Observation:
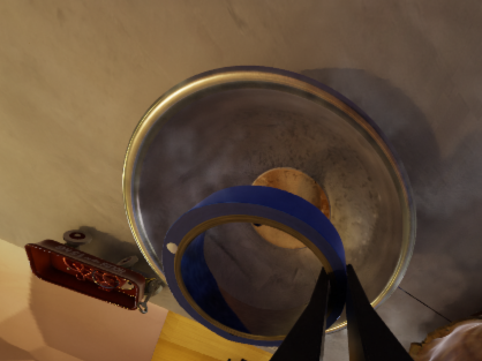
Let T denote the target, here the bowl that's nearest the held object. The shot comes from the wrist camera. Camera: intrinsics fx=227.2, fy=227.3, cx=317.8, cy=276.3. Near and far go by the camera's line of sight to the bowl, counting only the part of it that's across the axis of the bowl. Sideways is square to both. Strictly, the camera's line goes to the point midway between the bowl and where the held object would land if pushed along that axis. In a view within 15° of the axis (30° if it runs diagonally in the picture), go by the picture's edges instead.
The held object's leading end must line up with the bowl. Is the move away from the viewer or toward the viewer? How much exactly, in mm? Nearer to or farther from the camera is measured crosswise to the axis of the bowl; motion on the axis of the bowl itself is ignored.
Away, 7.4 mm

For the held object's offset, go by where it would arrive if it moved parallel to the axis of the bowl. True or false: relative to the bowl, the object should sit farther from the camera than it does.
True

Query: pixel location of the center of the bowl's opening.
x=273, y=252

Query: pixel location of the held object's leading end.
x=266, y=266

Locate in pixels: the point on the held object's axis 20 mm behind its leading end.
x=258, y=286

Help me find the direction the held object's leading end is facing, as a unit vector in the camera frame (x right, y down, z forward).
[0.05, -0.60, 0.80]

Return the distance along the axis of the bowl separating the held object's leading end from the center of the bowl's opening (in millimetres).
27.1 mm

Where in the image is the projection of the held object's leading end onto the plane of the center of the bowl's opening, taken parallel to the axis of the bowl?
x=275, y=244

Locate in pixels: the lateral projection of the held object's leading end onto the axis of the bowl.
x=264, y=275
